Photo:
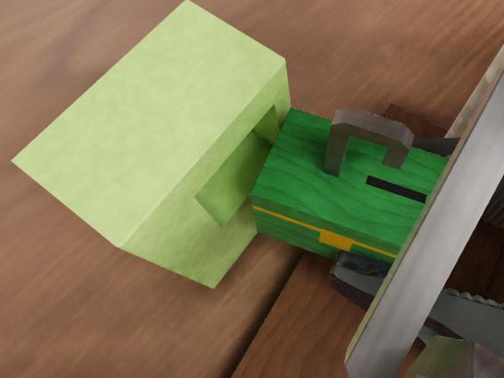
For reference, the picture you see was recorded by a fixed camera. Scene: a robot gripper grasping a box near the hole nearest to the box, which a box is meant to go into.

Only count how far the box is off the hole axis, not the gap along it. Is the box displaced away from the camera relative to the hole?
Yes

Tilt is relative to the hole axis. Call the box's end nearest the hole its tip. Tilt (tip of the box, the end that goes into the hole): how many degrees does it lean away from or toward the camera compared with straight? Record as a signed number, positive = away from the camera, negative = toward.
-5°

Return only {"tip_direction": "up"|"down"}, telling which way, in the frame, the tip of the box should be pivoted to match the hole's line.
{"tip_direction": "up"}

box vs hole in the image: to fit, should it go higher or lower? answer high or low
low
